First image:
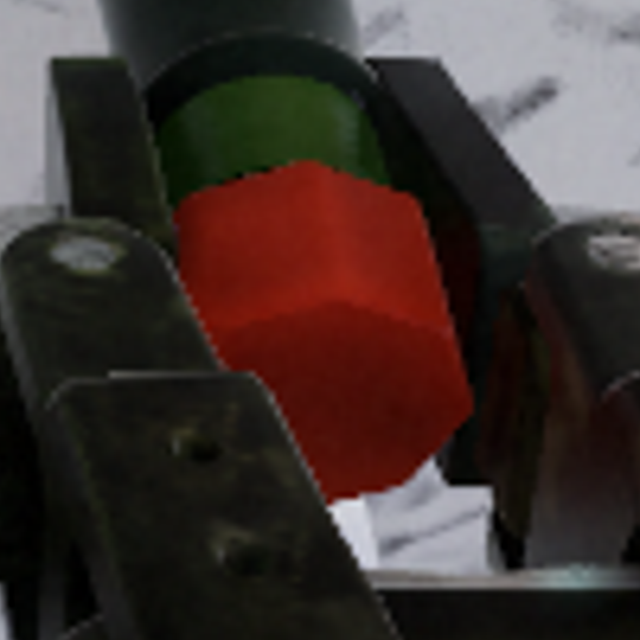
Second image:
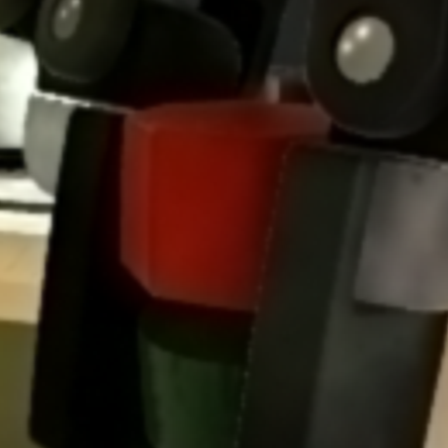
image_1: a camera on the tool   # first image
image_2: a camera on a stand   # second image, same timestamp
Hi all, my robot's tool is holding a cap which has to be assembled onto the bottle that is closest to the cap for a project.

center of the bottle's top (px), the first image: (280, 257)
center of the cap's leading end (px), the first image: (284, 279)
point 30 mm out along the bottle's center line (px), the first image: (348, 552)
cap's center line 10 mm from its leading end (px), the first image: (305, 370)
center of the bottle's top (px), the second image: (241, 317)
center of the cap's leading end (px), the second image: (248, 264)
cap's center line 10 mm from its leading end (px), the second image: (249, 162)
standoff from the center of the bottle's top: 4.8 mm
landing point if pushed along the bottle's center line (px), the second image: (249, 309)
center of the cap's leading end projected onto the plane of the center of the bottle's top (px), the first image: (275, 239)
